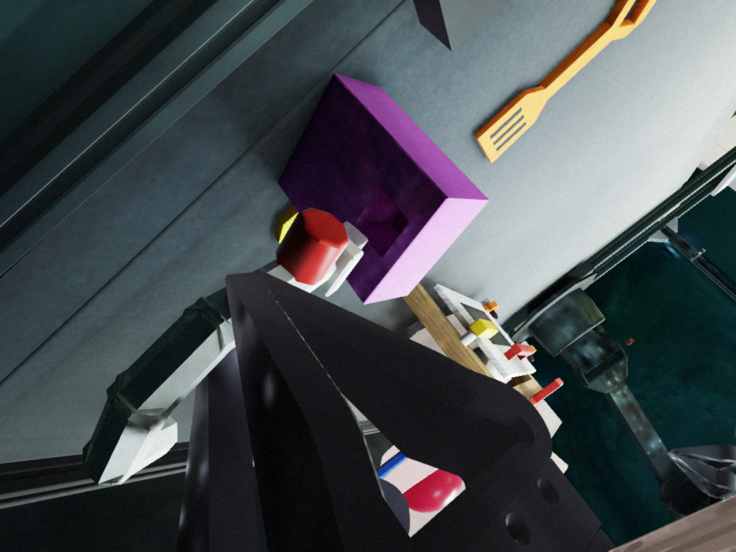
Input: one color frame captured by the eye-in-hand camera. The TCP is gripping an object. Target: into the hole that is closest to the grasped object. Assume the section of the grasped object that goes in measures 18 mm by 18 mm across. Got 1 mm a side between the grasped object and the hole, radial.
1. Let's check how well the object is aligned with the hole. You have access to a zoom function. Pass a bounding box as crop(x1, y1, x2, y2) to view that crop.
crop(170, 50, 520, 400)
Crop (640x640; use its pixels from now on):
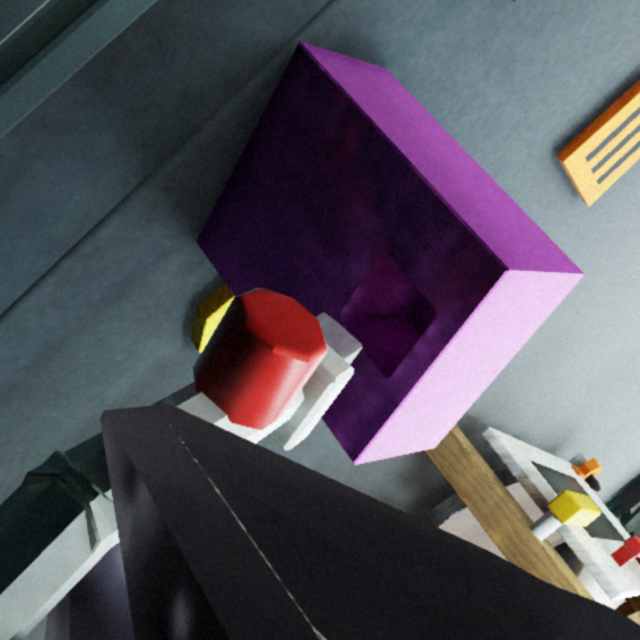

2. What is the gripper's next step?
Swing the object's rear end 14° toward the top of the picture and 16° away from the viewer, pivoting on its leading end. Shift the object 5.0 mm toward the top of the picture and 5.3 mm away from the viewer. Then push it straight in.

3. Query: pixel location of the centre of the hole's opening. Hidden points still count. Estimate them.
(385, 315)

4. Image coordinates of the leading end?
(339, 341)

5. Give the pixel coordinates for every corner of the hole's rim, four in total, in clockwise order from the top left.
(383, 248), (438, 313), (387, 381), (337, 317)

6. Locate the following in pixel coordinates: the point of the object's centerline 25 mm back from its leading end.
(273, 383)

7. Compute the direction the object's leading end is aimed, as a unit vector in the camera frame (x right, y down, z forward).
[0.42, -0.35, 0.84]

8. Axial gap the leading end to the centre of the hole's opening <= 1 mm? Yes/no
No

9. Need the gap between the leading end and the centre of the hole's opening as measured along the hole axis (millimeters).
20.3

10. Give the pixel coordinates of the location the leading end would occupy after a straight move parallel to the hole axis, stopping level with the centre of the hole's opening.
(405, 338)
